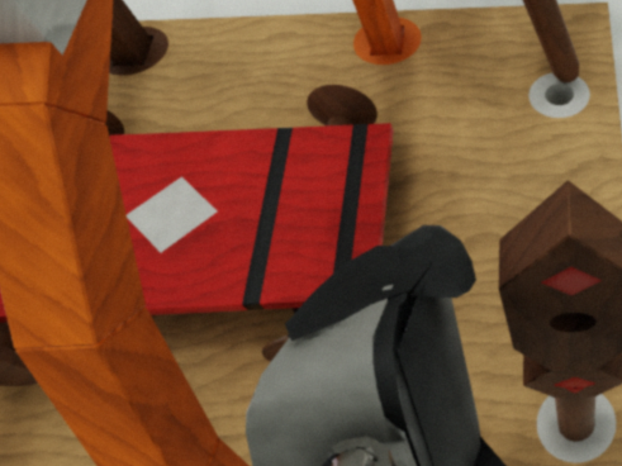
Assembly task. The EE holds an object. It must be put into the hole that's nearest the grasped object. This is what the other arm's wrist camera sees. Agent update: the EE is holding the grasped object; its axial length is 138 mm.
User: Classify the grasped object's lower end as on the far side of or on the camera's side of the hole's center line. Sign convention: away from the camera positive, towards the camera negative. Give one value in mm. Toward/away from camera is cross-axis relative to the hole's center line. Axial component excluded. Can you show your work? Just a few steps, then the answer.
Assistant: Lower end at (568, 75), hole at (559, 94)
Gap along the axis ≈ 3.4 mm
Pushed straight in, it lands at (568, 81)
Its miss has a component of 12.7 px away from the camera
Scale that way ≈ 1.89 px/mm
Offset = 12.7 / 1.89 = 6.7 mm
=> 6.7
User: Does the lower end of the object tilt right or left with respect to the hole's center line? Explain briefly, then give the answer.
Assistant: Lower end at (568, 75)
30 mm back along its center line: (545, 13)
If it were straight, that would be at (567, 10)
The difference has a component of 22.2 px left
At about 2.83 px/mm, that's 22.2 / 2.83 = 7.8 mm
Its back end leans asin(7.8 / 30) = 15° that way, so its lower end points right
=> right
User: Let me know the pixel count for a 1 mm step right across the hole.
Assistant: 2.5
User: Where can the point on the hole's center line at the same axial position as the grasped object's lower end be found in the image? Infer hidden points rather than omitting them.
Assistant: (559, 88)
